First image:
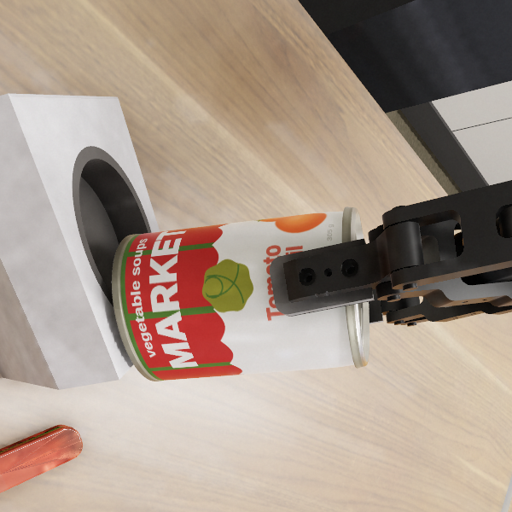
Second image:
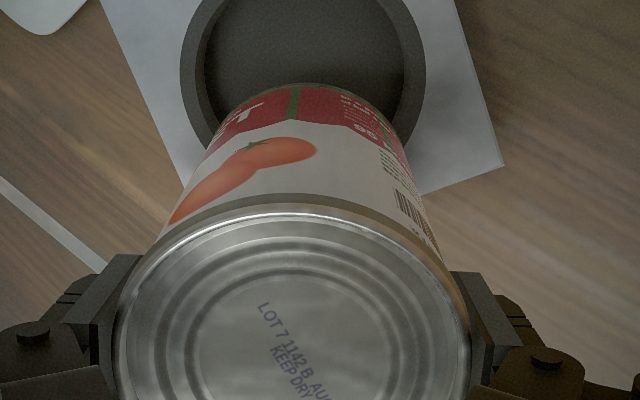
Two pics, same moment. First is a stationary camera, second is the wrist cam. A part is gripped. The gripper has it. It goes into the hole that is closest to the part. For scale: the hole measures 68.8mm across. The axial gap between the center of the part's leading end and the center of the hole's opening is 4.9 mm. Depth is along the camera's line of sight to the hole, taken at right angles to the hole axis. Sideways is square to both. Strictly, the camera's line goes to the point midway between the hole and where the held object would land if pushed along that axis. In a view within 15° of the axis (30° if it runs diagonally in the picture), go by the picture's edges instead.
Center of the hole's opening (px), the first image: [122, 240]
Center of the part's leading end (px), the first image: [146, 310]
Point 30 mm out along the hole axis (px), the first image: [182, 227]
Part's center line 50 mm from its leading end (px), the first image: [249, 300]
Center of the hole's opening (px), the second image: [302, 82]
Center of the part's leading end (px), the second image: [306, 184]
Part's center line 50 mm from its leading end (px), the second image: [301, 252]
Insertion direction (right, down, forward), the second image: [0.00, -0.28, 0.96]
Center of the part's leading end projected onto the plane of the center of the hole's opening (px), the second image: [306, 180]
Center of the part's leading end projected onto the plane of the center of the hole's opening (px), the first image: [137, 311]

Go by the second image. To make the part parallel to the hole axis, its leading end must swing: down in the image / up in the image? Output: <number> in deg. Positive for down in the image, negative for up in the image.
+5

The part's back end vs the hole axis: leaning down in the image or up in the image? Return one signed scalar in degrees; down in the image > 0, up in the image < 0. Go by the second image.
+5

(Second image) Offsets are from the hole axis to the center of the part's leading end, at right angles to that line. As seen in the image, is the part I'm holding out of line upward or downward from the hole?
downward

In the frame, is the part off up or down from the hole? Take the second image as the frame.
down
